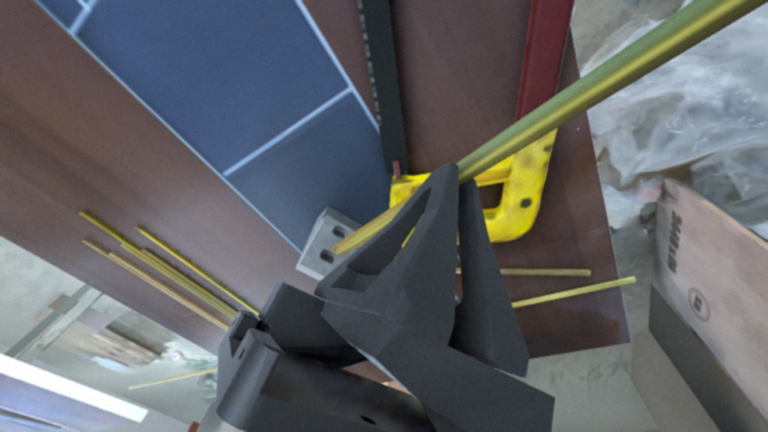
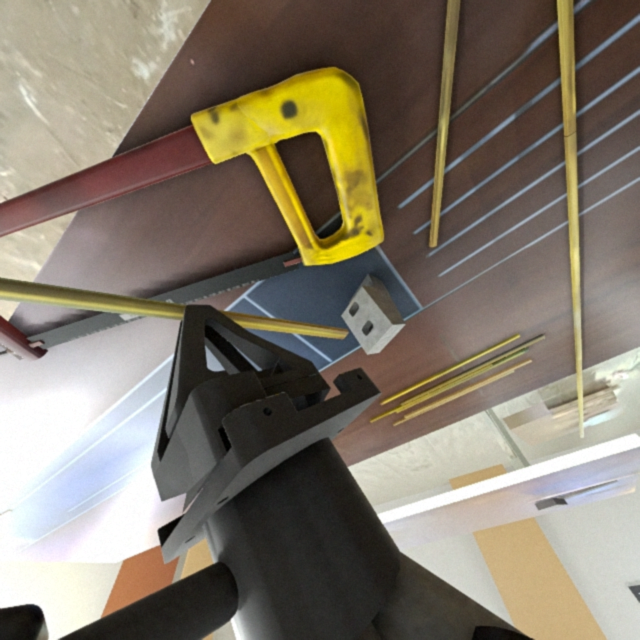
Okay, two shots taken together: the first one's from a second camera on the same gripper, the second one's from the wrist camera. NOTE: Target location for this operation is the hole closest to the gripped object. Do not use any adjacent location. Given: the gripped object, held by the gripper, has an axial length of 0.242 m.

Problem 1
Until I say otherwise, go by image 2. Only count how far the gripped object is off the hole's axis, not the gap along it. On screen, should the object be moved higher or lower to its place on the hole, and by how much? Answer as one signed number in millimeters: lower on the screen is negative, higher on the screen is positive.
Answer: +4.4 mm

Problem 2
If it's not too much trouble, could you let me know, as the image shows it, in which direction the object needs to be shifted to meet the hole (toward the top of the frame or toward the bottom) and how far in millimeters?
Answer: Toward the top of the frame, 4.4 mm

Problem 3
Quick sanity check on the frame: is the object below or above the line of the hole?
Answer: Below

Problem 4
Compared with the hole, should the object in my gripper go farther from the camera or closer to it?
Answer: It should go farther from the camera.

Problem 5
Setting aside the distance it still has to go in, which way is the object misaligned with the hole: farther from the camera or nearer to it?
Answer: Nearer

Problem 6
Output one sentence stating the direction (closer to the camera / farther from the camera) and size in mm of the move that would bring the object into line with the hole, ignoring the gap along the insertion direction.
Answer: Move it 2.3 mm farther from the camera.

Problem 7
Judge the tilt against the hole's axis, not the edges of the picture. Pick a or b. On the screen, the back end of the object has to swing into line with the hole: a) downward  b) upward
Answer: a

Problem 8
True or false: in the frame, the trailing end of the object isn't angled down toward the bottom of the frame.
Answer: True

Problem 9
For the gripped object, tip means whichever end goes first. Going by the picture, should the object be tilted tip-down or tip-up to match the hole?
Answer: tip-up
